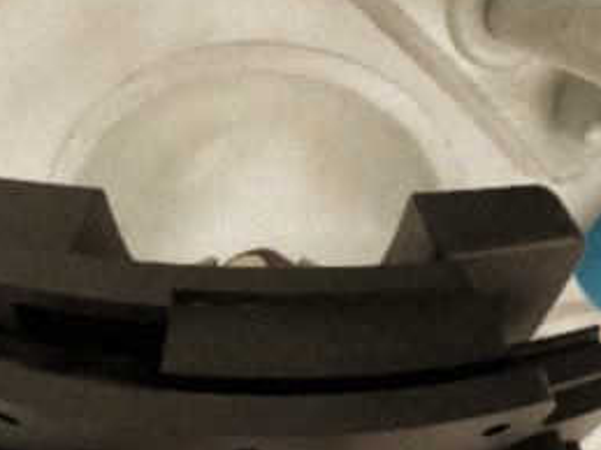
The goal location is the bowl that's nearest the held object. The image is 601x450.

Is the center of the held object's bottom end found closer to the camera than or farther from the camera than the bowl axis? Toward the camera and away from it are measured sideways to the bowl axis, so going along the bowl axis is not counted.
Farther
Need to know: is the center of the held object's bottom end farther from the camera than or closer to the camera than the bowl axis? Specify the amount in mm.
6.8 mm farther
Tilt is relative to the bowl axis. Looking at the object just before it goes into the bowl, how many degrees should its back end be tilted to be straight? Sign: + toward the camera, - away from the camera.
-8.6°
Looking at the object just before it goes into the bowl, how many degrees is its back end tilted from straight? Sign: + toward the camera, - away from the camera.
+8.6°
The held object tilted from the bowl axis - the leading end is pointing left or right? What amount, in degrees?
0.6 degrees right
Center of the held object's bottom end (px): (261, 286)
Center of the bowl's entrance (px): (256, 264)
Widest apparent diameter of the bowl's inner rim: 379 px
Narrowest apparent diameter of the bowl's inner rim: 310 px
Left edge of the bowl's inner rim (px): (69, 257)
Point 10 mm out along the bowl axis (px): (256, 280)
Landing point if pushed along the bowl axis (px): (261, 278)
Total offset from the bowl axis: 7.0 mm
